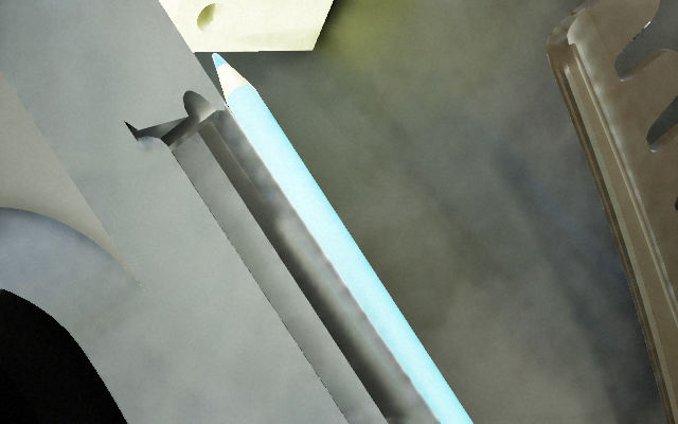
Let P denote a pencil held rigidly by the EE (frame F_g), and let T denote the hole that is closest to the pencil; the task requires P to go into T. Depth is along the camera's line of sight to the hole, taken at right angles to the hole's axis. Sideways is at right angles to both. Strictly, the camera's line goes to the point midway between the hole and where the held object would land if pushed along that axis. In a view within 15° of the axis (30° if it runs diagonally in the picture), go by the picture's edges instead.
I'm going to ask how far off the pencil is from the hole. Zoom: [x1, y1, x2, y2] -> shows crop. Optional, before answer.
[100, 0, 310, 210]
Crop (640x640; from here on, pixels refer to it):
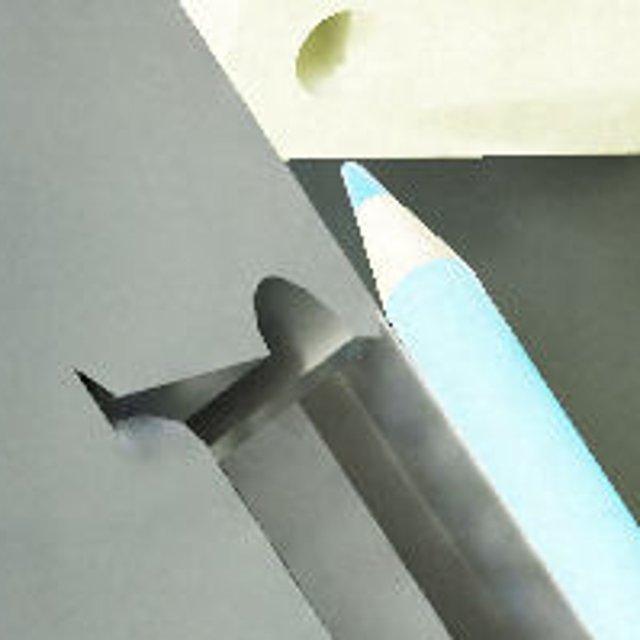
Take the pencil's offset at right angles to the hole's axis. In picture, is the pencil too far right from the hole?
No
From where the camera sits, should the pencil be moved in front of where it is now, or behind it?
in front
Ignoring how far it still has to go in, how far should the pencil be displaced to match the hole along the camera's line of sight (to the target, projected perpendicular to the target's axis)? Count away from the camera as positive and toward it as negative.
-2.9 mm
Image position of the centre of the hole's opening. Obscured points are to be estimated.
(339, 54)
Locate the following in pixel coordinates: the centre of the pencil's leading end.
(348, 165)
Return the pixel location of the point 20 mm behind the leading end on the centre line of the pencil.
(462, 345)
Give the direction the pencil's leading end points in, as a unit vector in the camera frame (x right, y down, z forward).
[-0.49, -0.74, 0.46]
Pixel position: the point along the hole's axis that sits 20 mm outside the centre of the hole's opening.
(484, 202)
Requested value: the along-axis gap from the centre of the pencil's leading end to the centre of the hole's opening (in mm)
5.9
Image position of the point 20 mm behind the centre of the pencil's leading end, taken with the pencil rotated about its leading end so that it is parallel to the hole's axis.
(493, 319)
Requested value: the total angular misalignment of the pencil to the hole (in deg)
8
